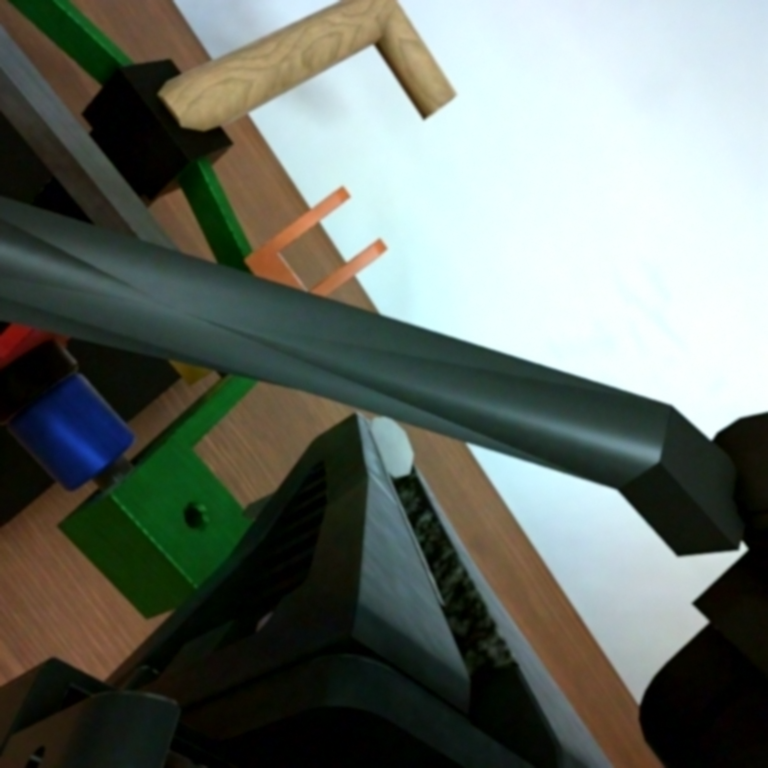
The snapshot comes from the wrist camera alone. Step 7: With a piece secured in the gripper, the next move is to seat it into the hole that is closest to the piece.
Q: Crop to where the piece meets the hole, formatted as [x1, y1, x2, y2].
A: [140, 460, 270, 590]
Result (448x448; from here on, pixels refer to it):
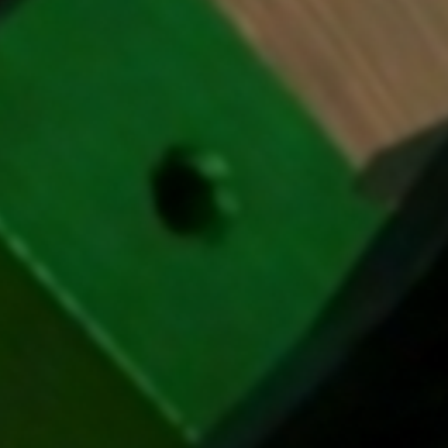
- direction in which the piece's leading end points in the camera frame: [-0.73, 0.40, 0.56]
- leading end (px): [357, 191]
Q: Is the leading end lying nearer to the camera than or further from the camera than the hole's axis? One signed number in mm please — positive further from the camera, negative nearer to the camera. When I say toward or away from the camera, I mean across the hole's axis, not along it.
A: 8
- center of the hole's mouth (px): [193, 195]
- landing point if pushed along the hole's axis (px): [294, 220]
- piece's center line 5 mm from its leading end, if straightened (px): [398, 172]
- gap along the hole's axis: 8 mm
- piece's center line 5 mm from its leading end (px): [397, 172]
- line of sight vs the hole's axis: 38°
